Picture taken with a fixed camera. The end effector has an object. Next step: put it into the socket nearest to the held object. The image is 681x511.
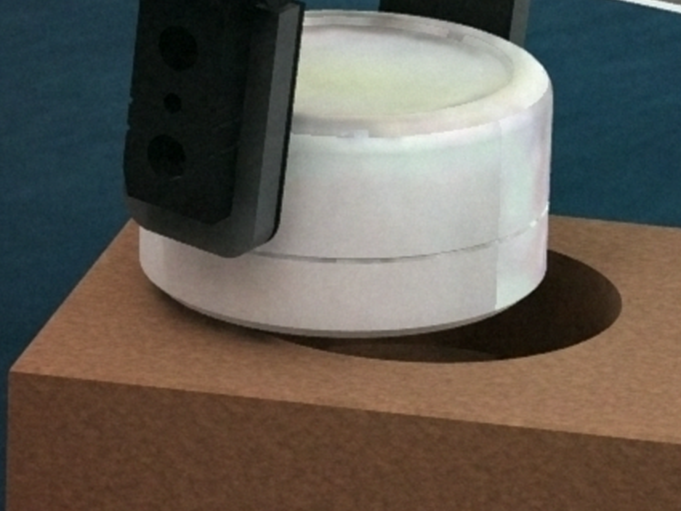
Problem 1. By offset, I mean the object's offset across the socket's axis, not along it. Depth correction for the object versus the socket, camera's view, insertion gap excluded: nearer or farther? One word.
nearer
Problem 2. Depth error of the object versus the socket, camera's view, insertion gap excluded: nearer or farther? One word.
farther
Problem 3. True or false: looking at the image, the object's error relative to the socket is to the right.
False
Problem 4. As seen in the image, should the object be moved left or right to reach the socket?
Right
